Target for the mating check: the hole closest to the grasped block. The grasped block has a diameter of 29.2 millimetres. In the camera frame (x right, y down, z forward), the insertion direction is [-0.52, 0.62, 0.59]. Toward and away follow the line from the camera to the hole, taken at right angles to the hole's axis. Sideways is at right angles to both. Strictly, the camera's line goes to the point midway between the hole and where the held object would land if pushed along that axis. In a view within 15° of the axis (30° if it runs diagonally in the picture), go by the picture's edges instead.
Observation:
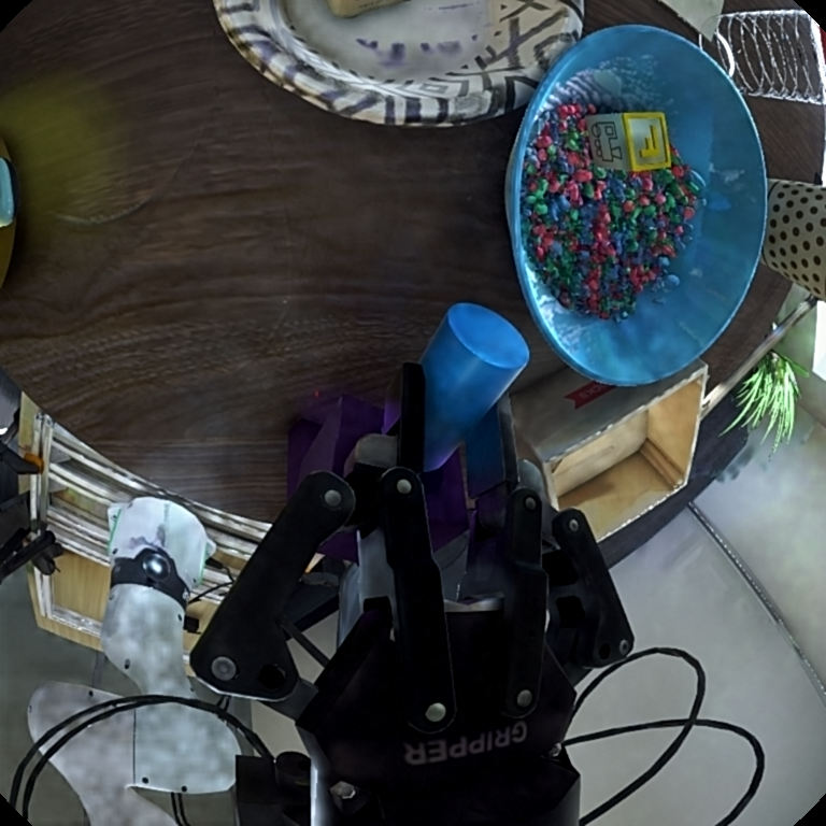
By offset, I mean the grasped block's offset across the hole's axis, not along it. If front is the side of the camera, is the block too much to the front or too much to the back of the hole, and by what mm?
Too much to the back, 5.2 mm.
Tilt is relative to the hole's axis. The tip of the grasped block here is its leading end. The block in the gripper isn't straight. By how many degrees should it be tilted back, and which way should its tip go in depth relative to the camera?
9°, tip toward the camera
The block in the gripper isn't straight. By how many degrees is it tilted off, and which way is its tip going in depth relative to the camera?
9°, tip away from the camera
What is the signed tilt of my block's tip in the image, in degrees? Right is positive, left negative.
5°
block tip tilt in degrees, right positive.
5
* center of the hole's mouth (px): (411, 460)
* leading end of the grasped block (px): (415, 441)
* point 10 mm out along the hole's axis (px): (424, 446)
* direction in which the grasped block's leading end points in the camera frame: [-0.38, 0.60, 0.70]
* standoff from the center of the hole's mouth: 4.6 mm
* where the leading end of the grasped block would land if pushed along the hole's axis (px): (409, 447)
